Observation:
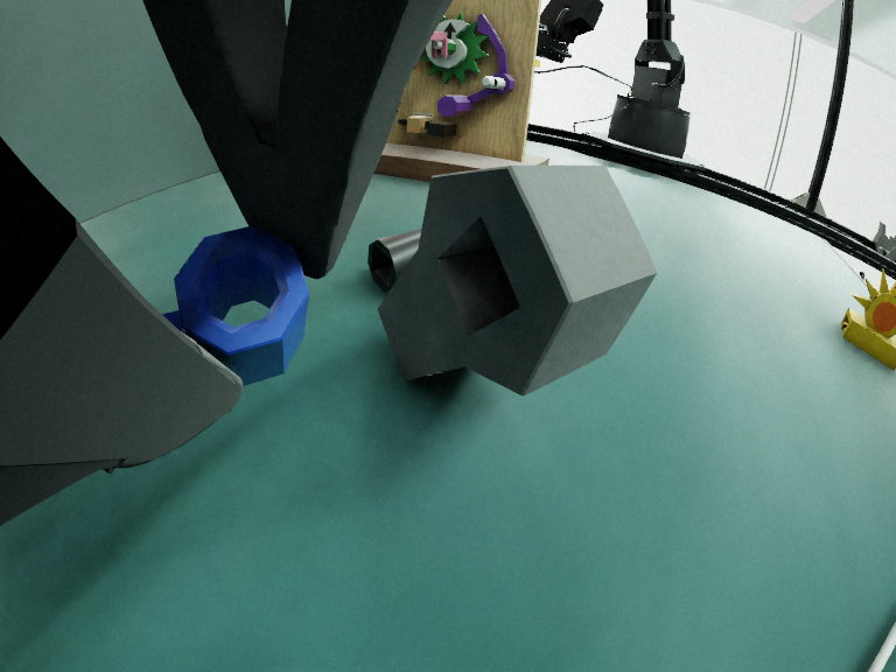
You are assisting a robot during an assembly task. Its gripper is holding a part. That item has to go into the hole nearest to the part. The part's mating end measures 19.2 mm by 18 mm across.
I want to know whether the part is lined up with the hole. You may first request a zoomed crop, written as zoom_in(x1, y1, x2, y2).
zoom_in(140, 0, 590, 450)
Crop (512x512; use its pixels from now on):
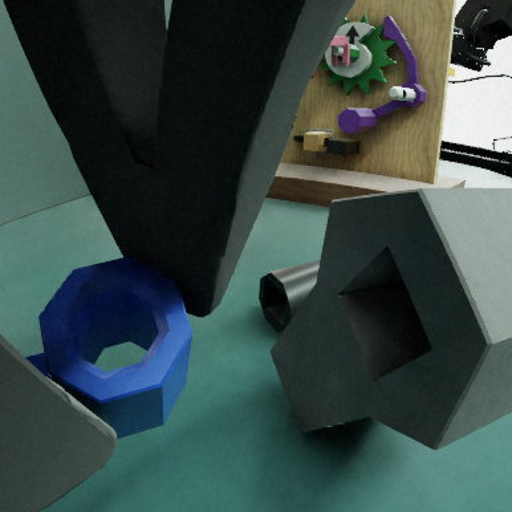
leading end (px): (181, 338)
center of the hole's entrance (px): (380, 318)
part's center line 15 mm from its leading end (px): (78, 365)
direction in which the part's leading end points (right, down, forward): [0.85, -0.27, 0.45]
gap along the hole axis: 35 mm
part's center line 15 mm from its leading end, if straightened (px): (78, 366)
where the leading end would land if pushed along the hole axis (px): (382, 290)
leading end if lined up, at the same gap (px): (186, 370)
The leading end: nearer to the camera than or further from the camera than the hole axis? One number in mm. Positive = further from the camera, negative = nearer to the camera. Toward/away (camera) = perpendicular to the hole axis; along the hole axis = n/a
-3
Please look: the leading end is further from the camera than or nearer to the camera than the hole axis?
nearer
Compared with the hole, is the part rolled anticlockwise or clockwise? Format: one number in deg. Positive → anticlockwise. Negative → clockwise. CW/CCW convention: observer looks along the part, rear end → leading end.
+5
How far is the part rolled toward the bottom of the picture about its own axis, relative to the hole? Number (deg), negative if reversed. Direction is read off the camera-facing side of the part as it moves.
-5
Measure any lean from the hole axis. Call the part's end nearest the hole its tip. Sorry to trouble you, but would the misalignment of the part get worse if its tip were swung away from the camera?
No
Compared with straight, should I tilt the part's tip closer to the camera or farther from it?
Farther from the camera.
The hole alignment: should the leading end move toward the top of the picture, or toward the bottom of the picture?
down
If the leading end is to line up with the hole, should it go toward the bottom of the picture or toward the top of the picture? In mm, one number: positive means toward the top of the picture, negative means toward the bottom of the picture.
-5
